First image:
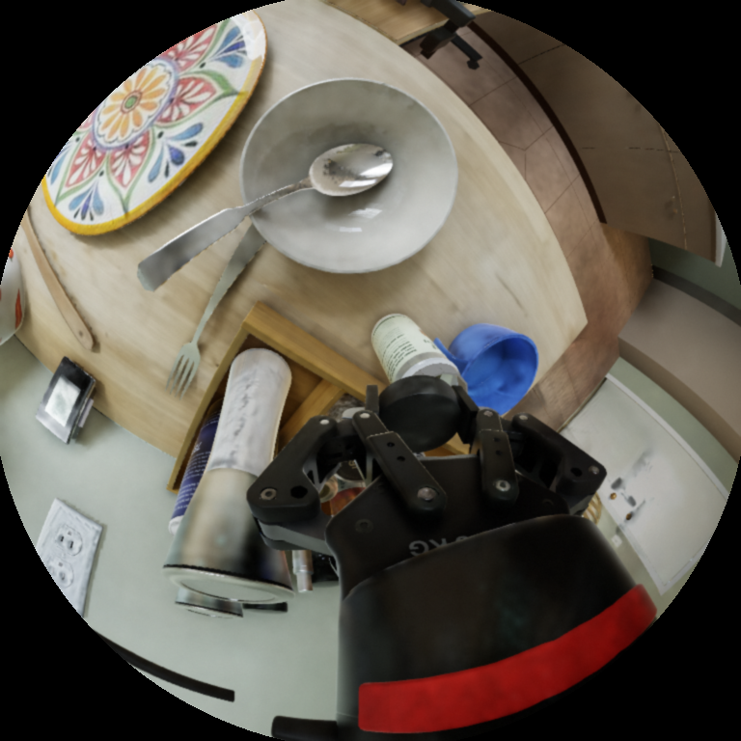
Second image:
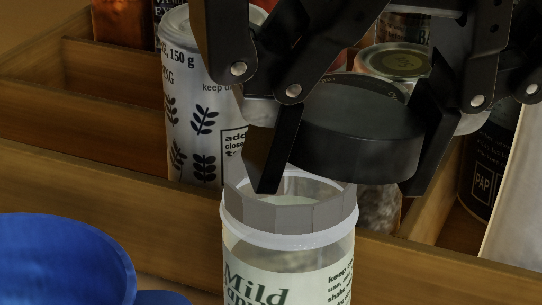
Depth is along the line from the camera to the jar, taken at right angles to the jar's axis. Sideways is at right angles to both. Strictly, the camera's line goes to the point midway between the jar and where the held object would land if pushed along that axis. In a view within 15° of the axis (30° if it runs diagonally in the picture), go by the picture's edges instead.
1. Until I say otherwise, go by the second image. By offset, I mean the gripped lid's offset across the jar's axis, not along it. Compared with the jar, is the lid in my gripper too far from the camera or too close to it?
It's too far from the camera.

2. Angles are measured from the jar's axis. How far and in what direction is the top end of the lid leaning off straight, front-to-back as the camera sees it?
8° away from the camera

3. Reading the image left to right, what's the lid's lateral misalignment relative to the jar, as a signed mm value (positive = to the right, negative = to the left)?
+17 mm

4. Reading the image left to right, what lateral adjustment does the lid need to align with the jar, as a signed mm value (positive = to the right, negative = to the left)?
-17 mm

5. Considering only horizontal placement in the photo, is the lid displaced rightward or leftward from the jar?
It's displaced rightward.

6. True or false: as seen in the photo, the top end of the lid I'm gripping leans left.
False

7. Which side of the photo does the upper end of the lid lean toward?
The right.
